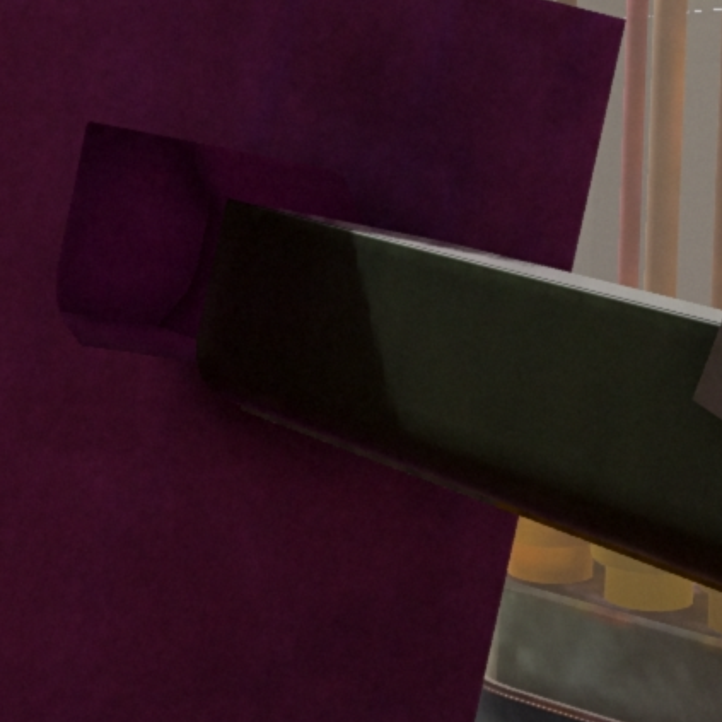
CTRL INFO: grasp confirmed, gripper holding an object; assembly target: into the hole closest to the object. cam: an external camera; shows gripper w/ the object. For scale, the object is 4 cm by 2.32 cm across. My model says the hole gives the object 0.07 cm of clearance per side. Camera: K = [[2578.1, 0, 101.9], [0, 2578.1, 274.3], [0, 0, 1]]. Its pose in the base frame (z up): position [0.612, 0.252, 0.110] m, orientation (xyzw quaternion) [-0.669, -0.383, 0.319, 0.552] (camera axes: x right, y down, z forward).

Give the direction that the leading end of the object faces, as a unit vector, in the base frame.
[-1.00, 0.00, 0.00]
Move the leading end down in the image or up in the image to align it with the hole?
up
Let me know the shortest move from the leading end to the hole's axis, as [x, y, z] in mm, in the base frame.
[0.0, -17.1, 9.2]
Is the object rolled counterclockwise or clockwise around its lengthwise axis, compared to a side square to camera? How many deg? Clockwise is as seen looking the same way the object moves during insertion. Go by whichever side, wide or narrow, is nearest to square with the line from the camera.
counterclockwise, 6°
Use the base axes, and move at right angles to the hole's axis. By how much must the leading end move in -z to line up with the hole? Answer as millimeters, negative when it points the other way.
-9.2
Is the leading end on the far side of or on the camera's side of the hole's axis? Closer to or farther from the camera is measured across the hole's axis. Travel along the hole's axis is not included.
far side
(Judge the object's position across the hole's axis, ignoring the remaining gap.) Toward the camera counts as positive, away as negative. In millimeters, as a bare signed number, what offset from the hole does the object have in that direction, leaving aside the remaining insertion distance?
-19.2
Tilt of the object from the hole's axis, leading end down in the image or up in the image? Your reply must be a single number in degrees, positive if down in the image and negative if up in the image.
0
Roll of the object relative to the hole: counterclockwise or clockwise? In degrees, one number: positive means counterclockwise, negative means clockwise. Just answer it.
-1
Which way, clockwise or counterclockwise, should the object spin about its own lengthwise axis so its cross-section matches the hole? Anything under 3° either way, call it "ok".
ok
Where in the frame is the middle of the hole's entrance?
(219, 257)
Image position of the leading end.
(341, 320)
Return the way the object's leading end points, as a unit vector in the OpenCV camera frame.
[-0.50, -0.16, 0.85]
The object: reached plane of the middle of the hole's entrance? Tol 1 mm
yes
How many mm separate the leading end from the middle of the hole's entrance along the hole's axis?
0.2 mm
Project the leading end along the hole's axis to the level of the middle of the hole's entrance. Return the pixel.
(341, 320)
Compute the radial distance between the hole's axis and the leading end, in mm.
19.5 mm
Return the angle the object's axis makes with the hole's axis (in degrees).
0°
